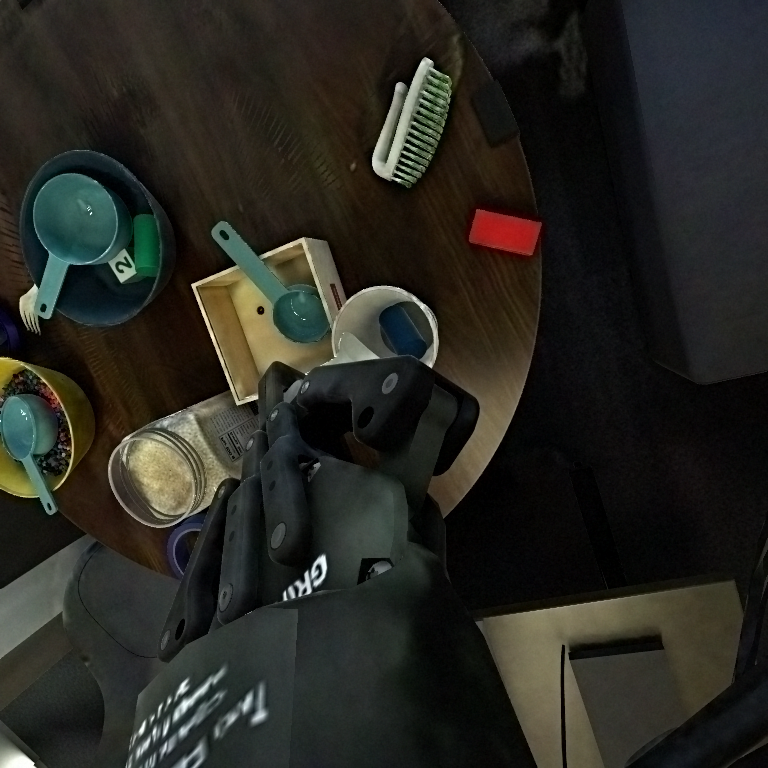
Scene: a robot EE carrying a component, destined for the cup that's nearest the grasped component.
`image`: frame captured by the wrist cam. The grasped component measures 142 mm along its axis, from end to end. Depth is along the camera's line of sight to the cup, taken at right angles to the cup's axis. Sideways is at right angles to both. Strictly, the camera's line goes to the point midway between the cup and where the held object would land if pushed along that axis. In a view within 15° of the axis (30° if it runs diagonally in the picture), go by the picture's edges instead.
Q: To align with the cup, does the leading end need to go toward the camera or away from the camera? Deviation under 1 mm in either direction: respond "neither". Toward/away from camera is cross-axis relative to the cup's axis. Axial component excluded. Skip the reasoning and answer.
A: Away
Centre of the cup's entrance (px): (383, 341)
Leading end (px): (368, 350)
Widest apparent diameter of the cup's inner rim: 104 px
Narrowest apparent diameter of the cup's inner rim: 97 px
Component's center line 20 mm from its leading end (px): (360, 354)
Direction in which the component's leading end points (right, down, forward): [0.23, -0.22, 0.95]
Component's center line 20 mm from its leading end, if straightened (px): (360, 354)
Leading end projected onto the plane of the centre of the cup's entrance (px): (387, 339)
